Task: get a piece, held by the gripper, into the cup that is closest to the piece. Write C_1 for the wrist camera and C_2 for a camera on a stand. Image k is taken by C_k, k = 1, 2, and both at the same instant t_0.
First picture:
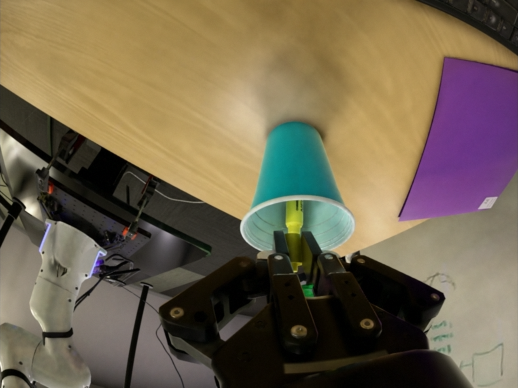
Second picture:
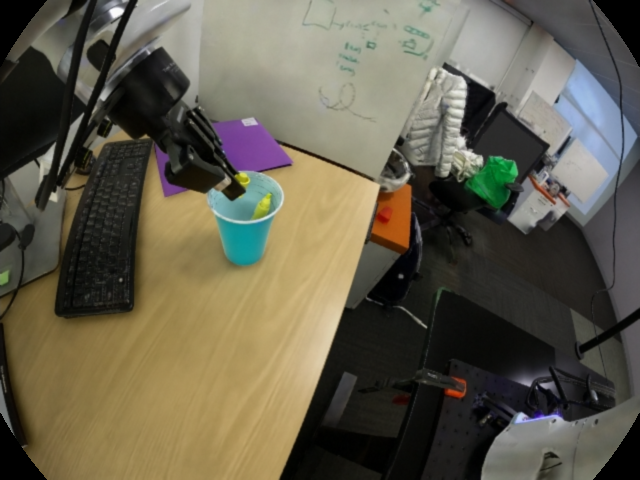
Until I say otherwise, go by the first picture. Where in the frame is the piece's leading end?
(290, 235)

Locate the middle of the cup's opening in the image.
(298, 234)

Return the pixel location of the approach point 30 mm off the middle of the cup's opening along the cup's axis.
(299, 268)

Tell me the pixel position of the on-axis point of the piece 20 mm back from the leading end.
(291, 261)

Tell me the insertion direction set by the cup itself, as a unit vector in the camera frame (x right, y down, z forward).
[0.07, -0.78, 0.63]

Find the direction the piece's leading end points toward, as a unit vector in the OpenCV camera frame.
[0.02, -0.90, 0.43]

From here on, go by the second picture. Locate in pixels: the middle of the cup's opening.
(245, 193)

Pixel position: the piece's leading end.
(237, 193)

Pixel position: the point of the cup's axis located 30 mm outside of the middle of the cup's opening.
(246, 174)

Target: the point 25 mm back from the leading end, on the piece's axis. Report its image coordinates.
(242, 176)

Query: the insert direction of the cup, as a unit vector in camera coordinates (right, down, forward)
[-0.23, 0.61, 0.76]

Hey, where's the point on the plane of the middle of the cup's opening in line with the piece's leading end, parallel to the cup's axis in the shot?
(237, 198)

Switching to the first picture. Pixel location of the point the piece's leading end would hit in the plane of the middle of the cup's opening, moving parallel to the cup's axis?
(290, 227)

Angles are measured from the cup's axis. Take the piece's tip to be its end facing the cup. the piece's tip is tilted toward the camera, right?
yes

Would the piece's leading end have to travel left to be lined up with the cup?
No

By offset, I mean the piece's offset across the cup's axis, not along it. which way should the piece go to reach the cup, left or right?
right

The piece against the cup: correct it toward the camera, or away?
away

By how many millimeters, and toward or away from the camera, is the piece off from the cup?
11.7 mm toward the camera.
